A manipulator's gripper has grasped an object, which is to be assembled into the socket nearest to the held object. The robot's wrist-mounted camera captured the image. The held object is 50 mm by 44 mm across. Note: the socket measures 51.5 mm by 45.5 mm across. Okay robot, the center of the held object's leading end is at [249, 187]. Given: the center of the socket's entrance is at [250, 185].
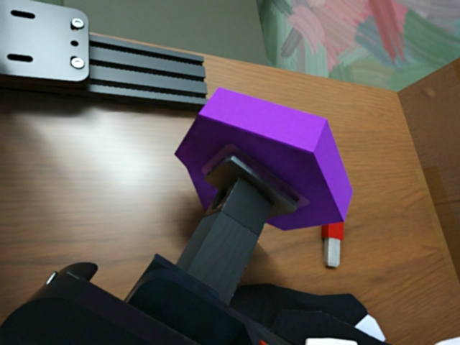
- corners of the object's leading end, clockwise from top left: [205, 173], [232, 151], [301, 203], [262, 213]
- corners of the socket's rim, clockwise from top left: [206, 172], [233, 149], [302, 200], [263, 212]
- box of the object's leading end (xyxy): [205, 151, 301, 213]
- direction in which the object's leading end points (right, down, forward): [0.45, -0.77, 0.46]
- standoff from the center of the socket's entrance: 3.9 mm
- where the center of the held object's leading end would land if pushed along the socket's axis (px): [252, 182]

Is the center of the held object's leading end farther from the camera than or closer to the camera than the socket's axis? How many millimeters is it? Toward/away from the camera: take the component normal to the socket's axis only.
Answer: closer, 5.0 mm

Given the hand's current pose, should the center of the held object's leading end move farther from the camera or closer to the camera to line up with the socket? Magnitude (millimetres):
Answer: farther, 5.0 mm

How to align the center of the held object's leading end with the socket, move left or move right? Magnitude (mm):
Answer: left, 0.1 mm

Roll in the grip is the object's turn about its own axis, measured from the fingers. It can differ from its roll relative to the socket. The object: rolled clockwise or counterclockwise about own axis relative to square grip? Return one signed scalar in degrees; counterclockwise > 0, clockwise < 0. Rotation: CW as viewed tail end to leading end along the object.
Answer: -1

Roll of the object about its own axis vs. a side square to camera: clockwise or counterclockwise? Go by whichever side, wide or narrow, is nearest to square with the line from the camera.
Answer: clockwise
